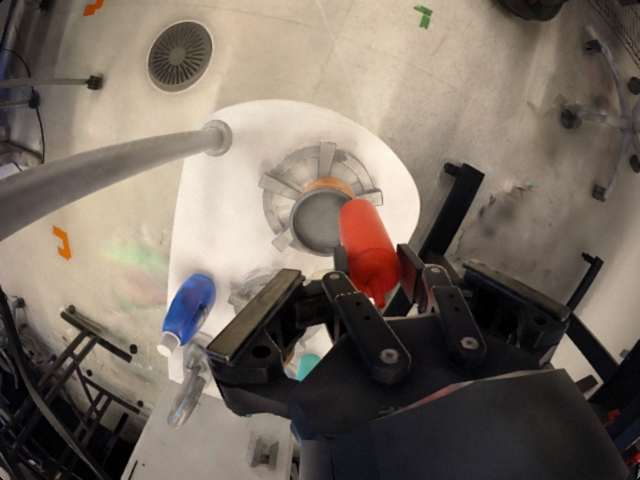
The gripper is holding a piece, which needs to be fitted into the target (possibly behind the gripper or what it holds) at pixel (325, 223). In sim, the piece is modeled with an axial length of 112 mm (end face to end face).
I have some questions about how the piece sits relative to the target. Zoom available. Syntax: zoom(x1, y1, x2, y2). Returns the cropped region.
zoom(260, 100, 510, 350)
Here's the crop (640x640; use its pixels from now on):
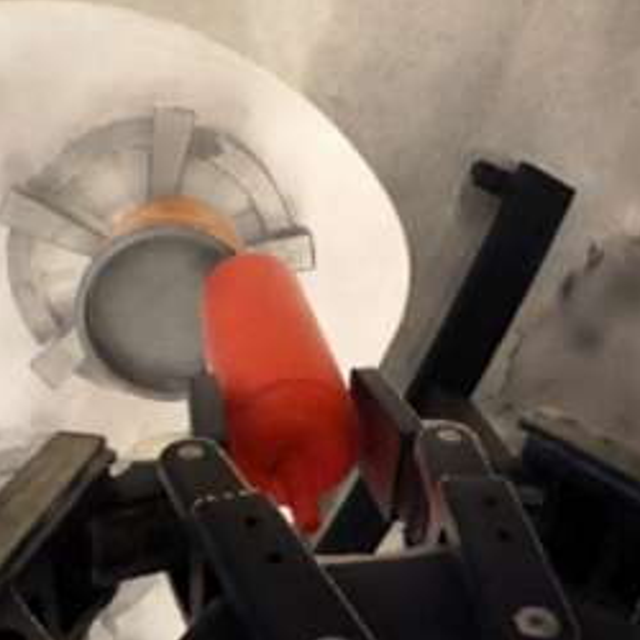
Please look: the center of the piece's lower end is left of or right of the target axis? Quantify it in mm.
29 mm right
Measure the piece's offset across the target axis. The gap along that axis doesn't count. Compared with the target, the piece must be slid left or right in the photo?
Left
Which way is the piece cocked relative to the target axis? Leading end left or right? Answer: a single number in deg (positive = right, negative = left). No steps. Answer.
-0.4
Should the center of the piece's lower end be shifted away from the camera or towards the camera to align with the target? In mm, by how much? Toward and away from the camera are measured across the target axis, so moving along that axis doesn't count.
5 mm away
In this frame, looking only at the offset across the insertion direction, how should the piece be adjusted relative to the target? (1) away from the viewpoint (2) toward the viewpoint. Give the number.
1
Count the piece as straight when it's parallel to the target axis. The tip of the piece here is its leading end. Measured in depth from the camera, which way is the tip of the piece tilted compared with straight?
Toward the camera
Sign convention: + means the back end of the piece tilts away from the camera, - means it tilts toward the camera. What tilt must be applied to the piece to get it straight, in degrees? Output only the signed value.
-4.8
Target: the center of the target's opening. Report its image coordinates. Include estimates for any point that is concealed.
(168, 317)
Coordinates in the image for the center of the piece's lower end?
(251, 298)
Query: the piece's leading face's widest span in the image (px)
101
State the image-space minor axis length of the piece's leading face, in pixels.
92
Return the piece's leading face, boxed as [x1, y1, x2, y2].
[201, 251, 301, 343]
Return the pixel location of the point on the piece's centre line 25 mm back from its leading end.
(260, 331)
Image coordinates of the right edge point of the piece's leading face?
(301, 293)
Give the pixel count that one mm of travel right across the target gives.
2.9
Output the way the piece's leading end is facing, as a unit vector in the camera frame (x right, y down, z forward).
[0.02, -0.48, 0.88]
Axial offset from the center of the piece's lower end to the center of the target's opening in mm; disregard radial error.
Unclear from this far: about 0 to 18 mm. A closer look would help.
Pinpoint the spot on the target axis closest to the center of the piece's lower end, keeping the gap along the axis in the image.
(168, 323)
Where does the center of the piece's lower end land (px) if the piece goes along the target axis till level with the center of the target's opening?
(250, 293)
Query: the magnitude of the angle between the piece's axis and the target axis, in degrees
4.9
